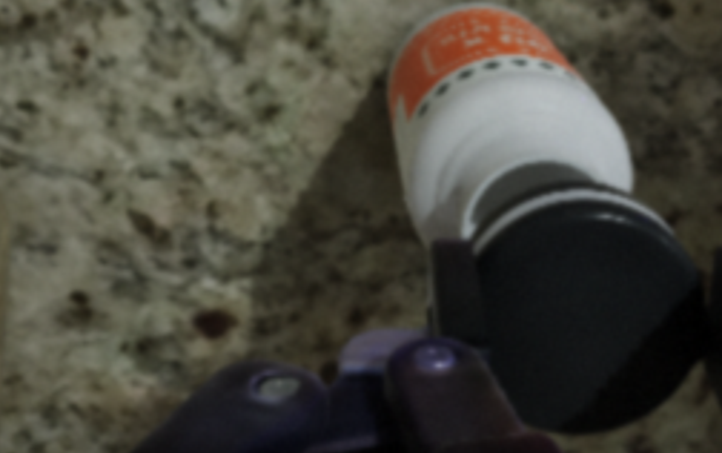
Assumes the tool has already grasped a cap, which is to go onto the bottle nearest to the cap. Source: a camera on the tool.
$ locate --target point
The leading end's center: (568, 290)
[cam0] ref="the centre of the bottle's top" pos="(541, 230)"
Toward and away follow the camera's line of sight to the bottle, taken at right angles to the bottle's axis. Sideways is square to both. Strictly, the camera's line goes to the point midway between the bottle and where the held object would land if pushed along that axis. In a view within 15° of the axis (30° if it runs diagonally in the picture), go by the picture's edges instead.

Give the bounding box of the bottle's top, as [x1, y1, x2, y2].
[462, 155, 619, 301]
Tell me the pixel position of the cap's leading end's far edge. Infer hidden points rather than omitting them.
(613, 385)
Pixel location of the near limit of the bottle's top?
(509, 162)
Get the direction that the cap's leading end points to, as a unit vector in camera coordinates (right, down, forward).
[-0.03, -0.23, 0.97]
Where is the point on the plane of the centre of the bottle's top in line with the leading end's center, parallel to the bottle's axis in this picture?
(536, 222)
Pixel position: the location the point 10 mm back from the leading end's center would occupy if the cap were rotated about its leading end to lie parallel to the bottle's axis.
(582, 319)
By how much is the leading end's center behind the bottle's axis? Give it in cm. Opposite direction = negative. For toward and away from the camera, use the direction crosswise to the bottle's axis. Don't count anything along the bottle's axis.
-0.2
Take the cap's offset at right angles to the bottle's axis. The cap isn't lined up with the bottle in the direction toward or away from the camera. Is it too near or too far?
Too near
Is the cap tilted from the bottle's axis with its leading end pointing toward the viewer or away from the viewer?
away
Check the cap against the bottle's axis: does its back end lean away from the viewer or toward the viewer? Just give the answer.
toward
